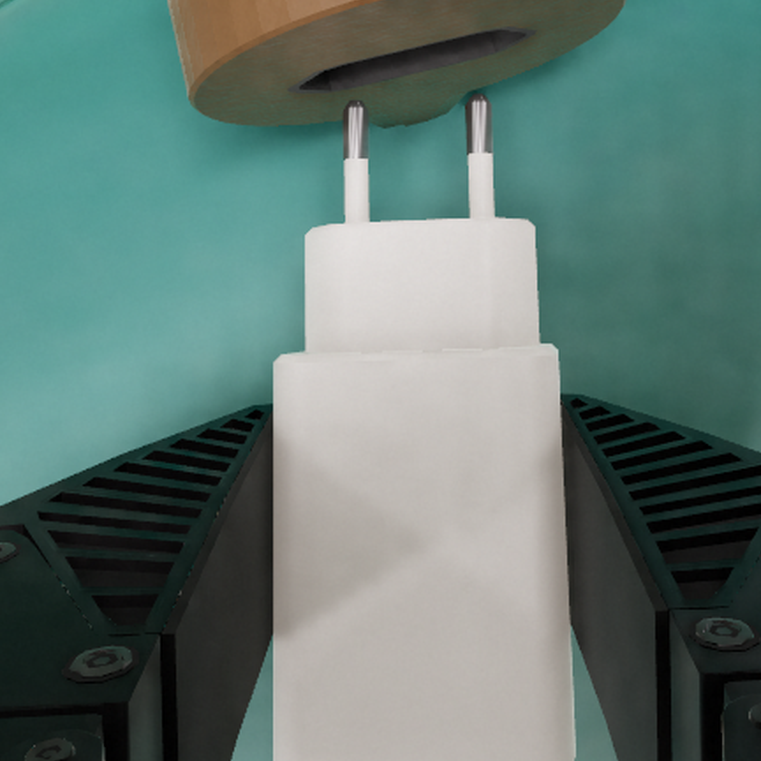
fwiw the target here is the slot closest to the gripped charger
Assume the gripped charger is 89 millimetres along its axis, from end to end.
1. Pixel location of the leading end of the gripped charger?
(416, 98)

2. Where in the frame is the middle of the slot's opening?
(413, 61)

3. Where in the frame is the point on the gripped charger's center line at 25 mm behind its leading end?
(420, 265)

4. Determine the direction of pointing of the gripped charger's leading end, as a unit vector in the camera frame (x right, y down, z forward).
[-0.03, -0.99, 0.17]

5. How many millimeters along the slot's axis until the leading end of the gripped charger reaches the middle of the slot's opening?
5 mm

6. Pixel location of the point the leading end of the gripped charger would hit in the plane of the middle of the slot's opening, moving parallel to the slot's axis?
(408, 67)

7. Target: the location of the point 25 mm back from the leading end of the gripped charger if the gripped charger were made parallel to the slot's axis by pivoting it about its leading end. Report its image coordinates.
(457, 260)

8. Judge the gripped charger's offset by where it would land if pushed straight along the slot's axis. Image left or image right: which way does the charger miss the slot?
Image left

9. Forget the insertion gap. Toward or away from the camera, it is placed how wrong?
Too far away from the camera

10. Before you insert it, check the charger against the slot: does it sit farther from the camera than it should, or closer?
Farther

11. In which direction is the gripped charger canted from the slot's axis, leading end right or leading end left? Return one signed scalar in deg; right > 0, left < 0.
12

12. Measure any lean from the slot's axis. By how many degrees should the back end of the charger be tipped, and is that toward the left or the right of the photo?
12°, toward the right.

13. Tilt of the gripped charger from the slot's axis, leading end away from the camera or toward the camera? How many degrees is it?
Away, 1 degree

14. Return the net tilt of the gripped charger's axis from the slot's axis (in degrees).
13 degrees
